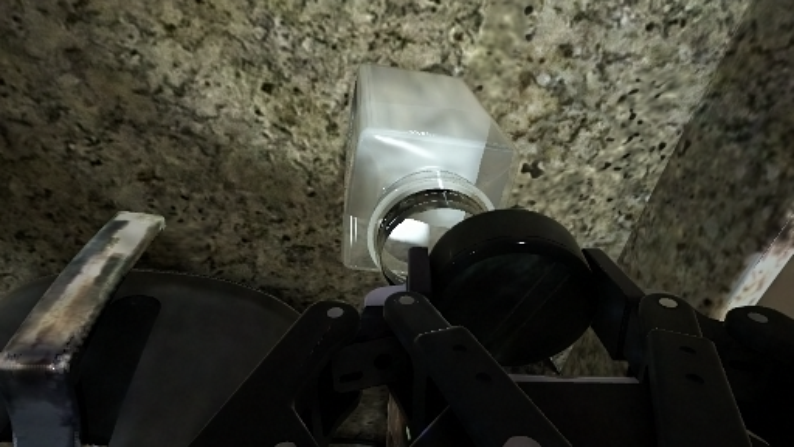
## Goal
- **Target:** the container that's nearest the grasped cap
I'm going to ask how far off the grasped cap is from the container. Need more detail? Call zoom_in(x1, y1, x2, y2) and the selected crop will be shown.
zoom_in(270, 80, 620, 430)
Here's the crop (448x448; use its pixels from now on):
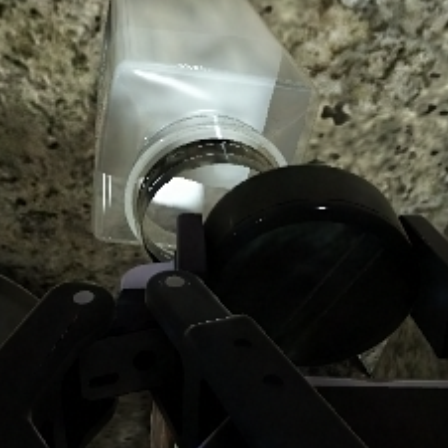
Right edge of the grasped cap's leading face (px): (397, 222)
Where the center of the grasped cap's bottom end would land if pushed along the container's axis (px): (280, 210)
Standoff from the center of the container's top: 18.1 mm

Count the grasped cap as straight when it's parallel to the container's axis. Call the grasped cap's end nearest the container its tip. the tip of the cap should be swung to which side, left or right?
left

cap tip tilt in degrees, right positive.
7
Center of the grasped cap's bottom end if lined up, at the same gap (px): (226, 266)

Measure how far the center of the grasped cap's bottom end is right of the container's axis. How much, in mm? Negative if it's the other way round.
20.3

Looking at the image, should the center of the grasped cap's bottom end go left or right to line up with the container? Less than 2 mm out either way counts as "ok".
Left
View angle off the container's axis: 37°
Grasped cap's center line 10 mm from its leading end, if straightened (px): (307, 270)
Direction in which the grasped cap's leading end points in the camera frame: [0.04, -0.54, 0.84]
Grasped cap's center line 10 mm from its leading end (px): (302, 271)
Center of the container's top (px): (216, 228)
